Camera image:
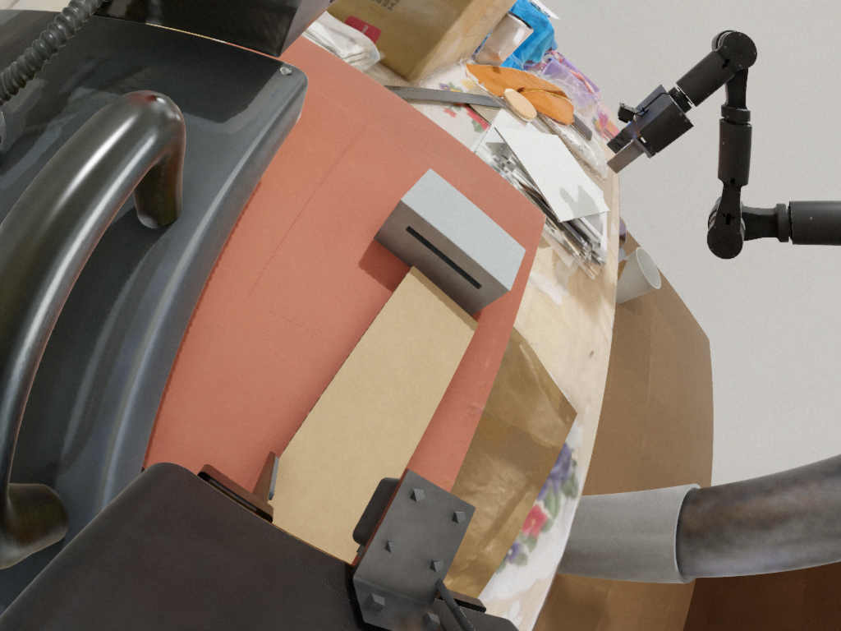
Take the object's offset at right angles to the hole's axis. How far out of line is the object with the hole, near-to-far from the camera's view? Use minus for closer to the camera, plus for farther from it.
+20 mm
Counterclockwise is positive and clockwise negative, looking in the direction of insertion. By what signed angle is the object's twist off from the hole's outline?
-3°
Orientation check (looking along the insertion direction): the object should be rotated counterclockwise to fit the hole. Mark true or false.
True
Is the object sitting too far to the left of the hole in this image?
No
